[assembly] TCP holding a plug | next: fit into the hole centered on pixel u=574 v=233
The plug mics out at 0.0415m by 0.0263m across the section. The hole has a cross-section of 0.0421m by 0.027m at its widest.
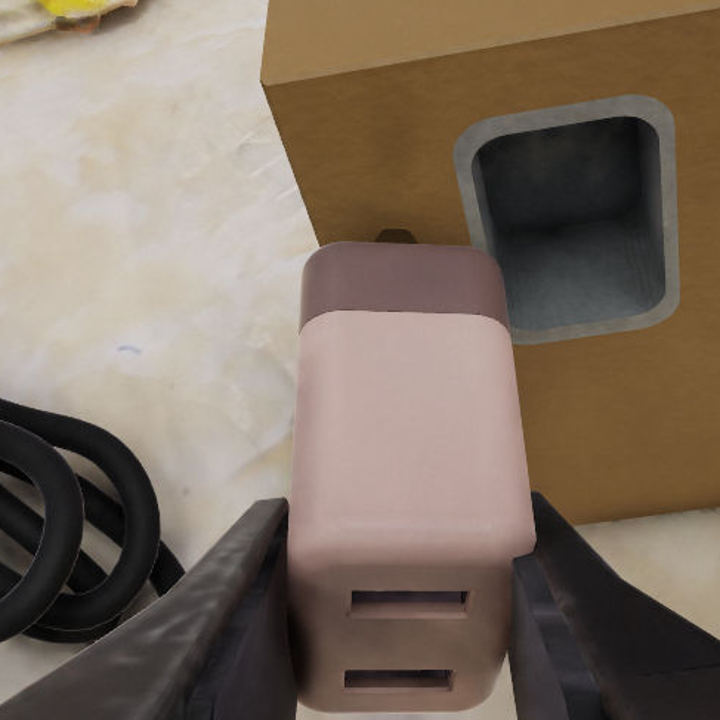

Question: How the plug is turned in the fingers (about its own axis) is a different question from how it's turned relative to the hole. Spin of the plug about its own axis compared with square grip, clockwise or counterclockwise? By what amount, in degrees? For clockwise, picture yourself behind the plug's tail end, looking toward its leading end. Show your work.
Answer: Across its leading end, its midline runs from (375, 262) to (410, 263)
Square in the fingers, that would run from (375, 263) to (410, 261)
So it's rolled about 7° clockwise
So: Clockwise, 7°
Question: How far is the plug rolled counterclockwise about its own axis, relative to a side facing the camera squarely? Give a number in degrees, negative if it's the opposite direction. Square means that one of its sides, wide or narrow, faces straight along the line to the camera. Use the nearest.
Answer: -5
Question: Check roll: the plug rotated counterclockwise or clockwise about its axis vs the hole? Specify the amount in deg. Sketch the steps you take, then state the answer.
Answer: Across its leading end, its midline runs from (375, 262) to (410, 263)
Matched to the hole, that would run from (375, 265) to (409, 260)
So it's rolled about 16° clockwise
So: Clockwise, 16°
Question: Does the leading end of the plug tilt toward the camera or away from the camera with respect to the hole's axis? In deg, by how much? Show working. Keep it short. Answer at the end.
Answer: If it were straight, the plug would be seen about 45° from end-on
It's seen about 44° from end-on
Its tail end leans 45 - 44 = 1° toward the camera, so its leading end points away from the camera
So: Away, 1°
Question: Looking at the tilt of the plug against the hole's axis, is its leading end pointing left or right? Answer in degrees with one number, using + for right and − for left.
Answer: -1
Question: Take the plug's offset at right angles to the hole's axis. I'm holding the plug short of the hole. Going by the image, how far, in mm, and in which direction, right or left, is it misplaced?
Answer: 27.9 mm, left
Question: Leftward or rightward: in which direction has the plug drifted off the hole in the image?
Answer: Leftward
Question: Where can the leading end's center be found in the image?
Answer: (392, 262)
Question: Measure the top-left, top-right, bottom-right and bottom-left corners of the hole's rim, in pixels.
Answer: (465, 141), (658, 109), (666, 311), (505, 335)
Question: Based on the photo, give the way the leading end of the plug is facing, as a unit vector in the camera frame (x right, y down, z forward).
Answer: [-0.05, -0.71, 0.70]
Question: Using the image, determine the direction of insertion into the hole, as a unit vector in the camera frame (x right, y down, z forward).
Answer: [-0.05, -0.73, 0.69]
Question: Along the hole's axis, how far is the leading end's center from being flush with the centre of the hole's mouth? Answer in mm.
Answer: 2.8 mm
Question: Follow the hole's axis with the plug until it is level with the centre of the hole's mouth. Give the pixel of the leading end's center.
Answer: (392, 249)
